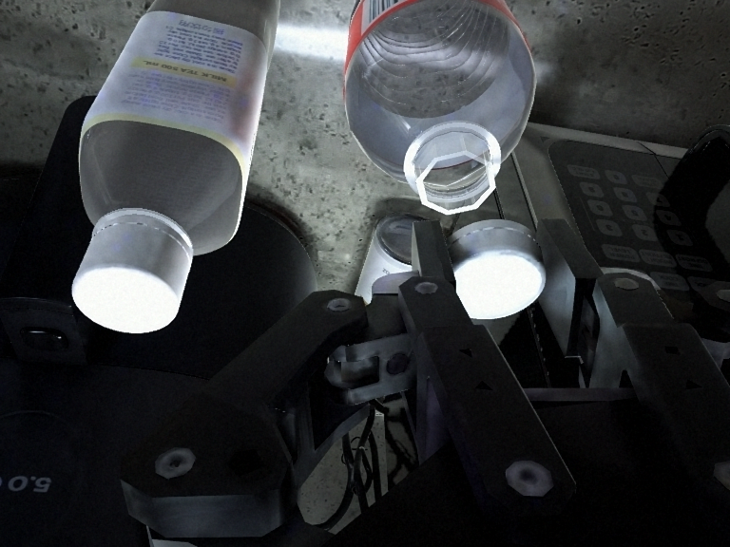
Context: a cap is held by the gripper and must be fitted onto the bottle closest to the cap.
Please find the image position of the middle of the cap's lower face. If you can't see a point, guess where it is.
(487, 257)
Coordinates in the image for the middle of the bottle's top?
(456, 184)
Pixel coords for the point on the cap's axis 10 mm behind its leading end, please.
(493, 283)
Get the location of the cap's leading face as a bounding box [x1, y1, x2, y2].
[436, 218, 539, 291]
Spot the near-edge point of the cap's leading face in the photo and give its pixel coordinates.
(479, 219)
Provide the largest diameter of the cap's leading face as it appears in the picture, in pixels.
105
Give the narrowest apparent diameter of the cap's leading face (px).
71
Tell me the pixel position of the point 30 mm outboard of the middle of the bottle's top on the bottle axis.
(472, 257)
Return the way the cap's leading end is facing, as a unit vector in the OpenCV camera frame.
[-0.01, -0.72, 0.70]
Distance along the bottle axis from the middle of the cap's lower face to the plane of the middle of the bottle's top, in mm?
20.4 mm
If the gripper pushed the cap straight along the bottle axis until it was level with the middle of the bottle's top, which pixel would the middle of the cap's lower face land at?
(476, 209)
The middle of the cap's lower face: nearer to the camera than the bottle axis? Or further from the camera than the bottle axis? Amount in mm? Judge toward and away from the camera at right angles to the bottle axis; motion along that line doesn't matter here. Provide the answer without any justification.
11.1 mm further
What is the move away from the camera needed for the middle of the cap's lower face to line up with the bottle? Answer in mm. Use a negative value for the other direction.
-11.1
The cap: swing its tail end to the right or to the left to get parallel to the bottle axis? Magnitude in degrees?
1° right
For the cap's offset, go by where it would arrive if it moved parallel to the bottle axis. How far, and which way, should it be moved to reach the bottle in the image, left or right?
3.8 mm left
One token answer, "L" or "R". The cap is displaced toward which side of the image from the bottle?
R
